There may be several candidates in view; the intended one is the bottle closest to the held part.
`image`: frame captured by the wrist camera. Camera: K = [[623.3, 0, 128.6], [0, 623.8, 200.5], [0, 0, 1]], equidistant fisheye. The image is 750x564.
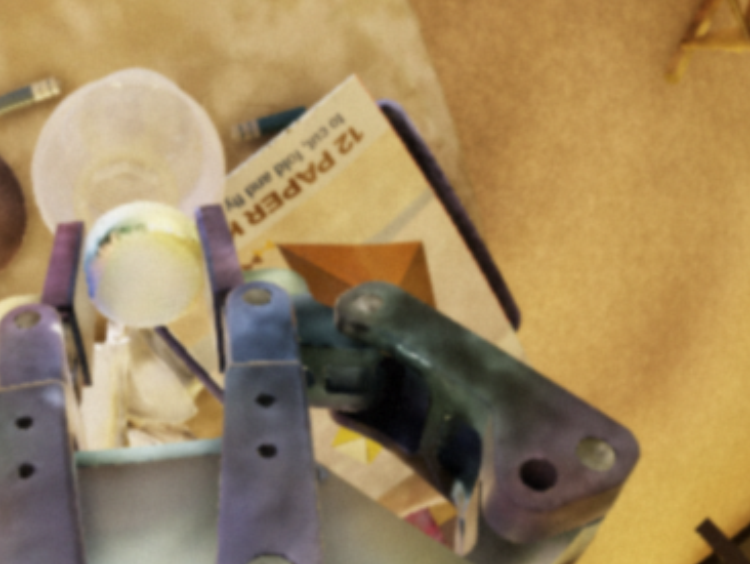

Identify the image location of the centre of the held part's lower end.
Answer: [143, 255]
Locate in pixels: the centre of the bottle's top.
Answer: [124, 210]
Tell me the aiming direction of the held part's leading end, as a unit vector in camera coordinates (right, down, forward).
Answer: [0.00, -0.45, 0.89]
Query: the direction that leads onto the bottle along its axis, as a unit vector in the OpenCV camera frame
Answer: [0.03, -0.24, 0.97]
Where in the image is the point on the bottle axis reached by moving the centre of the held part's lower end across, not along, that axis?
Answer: [121, 229]
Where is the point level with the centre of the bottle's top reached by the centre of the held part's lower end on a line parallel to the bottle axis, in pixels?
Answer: [144, 234]
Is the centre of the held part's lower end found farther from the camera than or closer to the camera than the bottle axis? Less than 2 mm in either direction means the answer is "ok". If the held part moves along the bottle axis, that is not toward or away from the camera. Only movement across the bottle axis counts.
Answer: Farther
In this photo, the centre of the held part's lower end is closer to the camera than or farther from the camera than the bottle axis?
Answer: Farther
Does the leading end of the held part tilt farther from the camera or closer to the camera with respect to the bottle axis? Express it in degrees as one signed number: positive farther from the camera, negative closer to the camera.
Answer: -12.3
